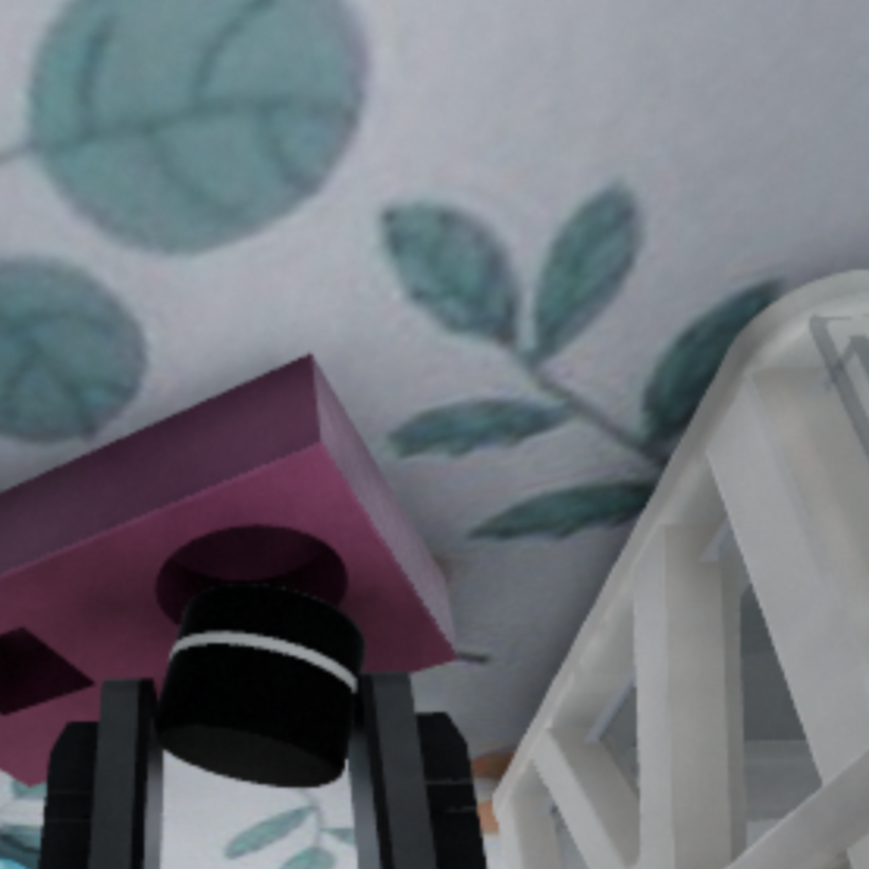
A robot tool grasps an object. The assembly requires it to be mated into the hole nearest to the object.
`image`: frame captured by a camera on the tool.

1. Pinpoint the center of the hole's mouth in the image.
x=251, y=588

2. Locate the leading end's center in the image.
x=276, y=623

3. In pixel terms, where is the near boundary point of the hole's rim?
x=245, y=525

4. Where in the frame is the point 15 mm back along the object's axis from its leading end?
x=254, y=718

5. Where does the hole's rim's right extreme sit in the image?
x=348, y=581

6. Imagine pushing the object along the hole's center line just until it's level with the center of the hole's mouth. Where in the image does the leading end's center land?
x=273, y=581

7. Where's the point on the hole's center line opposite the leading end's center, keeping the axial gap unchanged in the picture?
x=254, y=629

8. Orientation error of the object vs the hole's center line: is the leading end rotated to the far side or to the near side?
near side

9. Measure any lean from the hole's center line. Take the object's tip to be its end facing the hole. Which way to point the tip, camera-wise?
Away from the camera.

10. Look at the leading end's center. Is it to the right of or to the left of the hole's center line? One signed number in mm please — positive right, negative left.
+3.4

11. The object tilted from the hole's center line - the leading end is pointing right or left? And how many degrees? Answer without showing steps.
15.8° right

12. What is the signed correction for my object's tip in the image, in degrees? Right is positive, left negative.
-15.8°

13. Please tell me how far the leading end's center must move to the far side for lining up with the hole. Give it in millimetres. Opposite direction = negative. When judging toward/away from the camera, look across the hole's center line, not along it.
+1.3

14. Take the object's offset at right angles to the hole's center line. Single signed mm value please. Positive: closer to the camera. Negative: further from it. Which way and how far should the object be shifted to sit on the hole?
-1.3
